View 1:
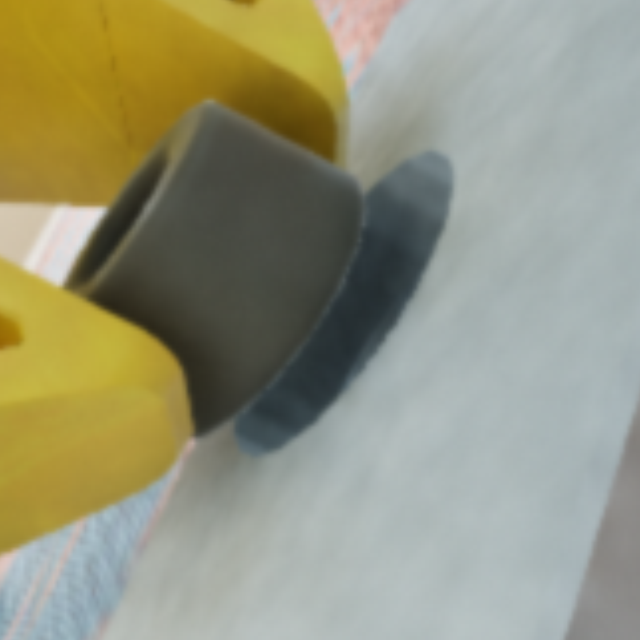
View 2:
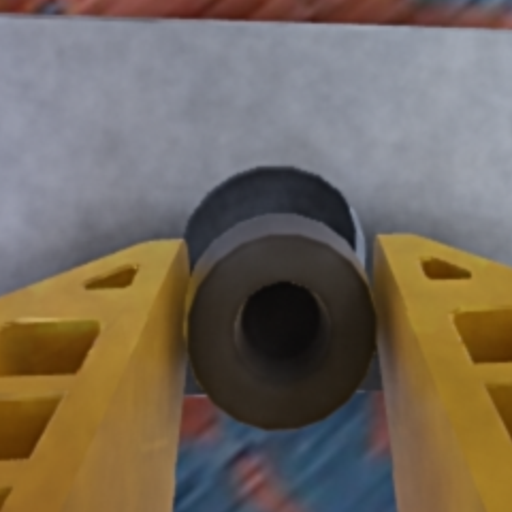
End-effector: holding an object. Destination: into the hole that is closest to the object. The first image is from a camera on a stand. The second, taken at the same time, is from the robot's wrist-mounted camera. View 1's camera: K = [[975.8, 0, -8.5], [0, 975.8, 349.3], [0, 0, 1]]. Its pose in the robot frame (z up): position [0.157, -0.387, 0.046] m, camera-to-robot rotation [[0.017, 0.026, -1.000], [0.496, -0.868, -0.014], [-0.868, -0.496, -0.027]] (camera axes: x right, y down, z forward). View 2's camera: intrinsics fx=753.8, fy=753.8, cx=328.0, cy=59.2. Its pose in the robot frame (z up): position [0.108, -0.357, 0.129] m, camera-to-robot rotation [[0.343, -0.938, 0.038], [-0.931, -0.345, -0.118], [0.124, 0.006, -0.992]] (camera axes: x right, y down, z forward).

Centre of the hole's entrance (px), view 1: (332, 304)
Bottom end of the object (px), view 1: (261, 314)
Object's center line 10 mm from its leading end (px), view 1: (160, 246)
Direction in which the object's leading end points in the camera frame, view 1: [0.84, 0.53, 0.11]
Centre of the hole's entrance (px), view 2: (273, 258)
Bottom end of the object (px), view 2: (278, 306)
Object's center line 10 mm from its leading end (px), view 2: (282, 325)
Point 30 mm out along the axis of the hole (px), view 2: (289, 337)
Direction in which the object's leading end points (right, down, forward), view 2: [-0.11, 0.09, 0.99]
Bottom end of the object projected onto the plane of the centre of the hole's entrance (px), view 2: (277, 299)
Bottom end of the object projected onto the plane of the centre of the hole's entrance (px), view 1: (293, 332)
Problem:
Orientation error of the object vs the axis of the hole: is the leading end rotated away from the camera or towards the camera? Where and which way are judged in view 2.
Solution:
Away
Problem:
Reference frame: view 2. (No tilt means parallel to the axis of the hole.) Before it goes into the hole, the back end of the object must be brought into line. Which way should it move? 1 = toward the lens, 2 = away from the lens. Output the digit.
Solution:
2
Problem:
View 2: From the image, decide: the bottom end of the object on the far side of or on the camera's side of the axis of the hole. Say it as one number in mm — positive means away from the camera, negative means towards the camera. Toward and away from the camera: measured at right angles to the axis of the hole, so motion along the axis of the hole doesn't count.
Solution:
+5.8
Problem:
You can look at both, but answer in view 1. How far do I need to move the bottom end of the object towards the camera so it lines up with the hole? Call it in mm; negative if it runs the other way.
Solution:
+4.8
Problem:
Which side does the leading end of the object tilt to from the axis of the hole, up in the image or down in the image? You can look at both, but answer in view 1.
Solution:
Down
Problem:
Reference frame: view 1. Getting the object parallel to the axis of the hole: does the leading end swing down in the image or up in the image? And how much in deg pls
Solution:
4° up
